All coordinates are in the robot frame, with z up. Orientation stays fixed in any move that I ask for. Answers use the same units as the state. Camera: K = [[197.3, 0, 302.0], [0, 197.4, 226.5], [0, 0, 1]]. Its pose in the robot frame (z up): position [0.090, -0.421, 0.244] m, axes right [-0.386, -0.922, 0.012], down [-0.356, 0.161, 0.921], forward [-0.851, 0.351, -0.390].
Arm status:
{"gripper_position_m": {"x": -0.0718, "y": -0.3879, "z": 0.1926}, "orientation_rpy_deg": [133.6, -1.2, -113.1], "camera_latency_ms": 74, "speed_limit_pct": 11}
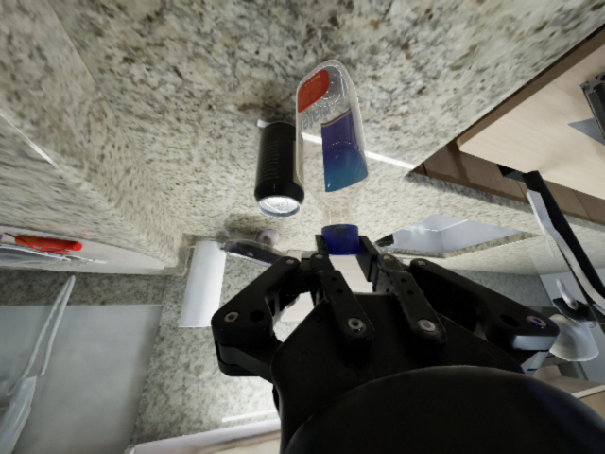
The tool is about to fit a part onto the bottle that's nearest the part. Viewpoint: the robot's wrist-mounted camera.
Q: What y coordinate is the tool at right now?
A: -0.3879
